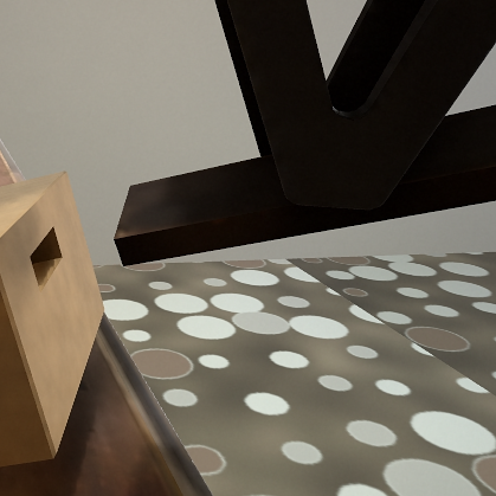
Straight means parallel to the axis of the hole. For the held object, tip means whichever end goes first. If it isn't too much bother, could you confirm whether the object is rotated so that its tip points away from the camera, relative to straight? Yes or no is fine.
Yes

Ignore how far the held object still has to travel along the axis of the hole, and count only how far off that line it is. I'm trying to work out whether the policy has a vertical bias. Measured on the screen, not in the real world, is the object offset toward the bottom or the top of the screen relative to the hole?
Top
